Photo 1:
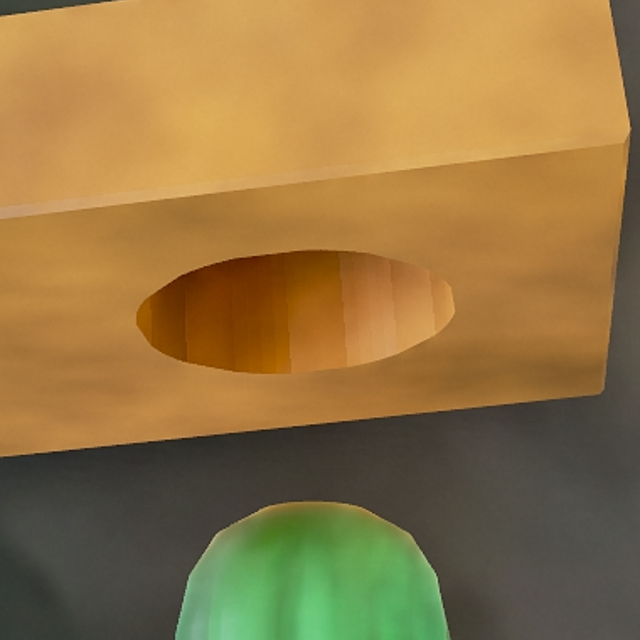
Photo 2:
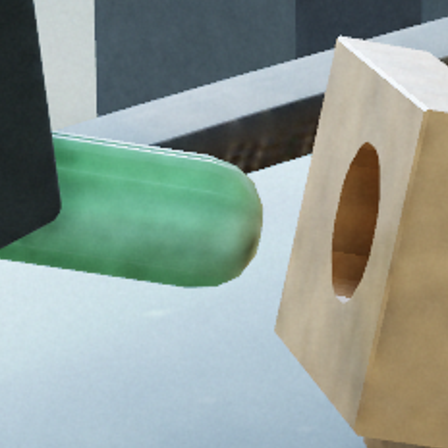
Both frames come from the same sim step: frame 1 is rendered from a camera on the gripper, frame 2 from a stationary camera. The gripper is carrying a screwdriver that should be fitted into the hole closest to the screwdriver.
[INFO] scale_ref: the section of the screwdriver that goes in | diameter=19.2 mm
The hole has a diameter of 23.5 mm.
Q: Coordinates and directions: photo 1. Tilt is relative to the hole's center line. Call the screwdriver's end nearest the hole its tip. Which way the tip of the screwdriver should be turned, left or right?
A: It should be turned to the left.
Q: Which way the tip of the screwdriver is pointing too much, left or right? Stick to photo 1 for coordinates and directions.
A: It points too much to the right.
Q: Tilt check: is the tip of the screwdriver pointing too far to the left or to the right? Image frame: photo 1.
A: right
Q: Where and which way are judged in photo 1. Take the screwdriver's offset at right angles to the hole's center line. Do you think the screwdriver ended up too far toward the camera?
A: No
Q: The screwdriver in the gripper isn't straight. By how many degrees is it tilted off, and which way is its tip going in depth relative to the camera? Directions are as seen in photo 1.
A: 1.9°, tip toward the camera
